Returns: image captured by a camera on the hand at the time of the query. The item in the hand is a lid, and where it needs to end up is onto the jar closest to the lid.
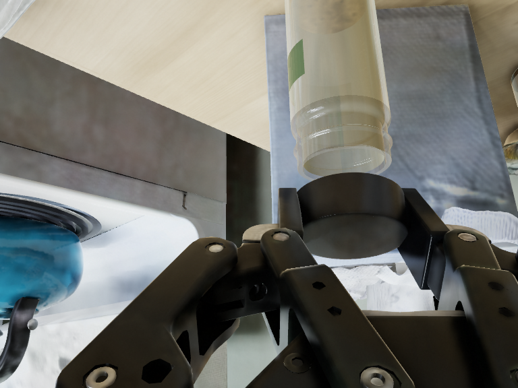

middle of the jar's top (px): (343, 166)
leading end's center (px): (347, 201)
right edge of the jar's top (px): (391, 161)
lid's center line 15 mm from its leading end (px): (350, 237)
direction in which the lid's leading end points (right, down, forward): [0.04, -0.86, 0.51]
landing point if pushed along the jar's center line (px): (343, 166)
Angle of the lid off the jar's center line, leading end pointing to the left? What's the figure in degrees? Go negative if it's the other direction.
-1.0
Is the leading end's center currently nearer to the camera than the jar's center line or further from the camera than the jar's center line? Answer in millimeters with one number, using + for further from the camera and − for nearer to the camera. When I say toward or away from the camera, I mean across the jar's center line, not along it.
0.0
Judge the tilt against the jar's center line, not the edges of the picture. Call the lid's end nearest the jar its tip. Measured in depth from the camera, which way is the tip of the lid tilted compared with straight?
Away from the camera
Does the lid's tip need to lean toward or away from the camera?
It needs to lean toward the camera.
